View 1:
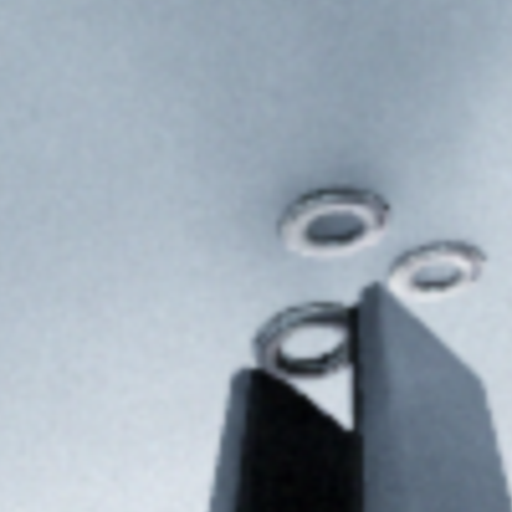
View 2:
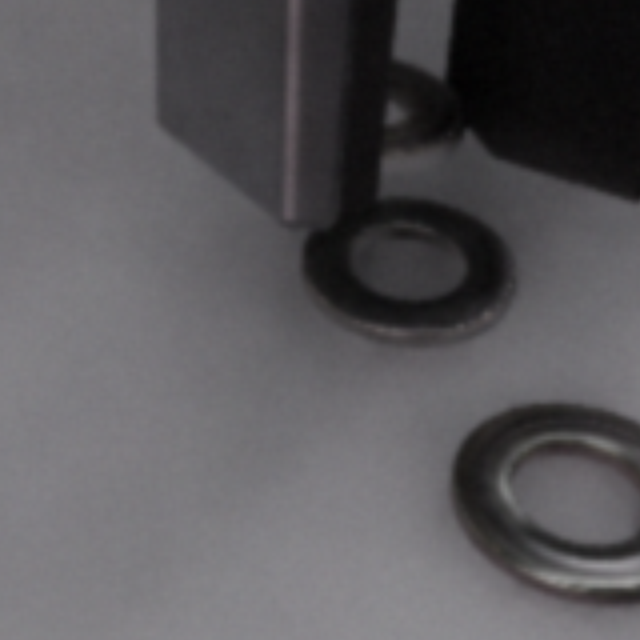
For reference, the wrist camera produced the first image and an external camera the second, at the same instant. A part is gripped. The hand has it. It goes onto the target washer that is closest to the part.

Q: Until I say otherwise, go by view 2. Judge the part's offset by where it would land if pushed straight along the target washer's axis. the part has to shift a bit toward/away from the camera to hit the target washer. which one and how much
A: away, 2.8 mm
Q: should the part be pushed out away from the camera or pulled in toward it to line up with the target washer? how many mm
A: pushed out away from the camera, 2.8 mm
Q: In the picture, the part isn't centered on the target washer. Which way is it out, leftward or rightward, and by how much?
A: Leftward, 7.3 mm
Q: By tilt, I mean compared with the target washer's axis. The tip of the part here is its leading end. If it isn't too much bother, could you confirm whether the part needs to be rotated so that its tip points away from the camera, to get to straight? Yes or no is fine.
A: Yes
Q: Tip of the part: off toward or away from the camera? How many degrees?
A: Toward, 10°
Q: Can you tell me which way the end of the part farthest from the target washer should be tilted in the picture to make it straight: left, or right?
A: Left
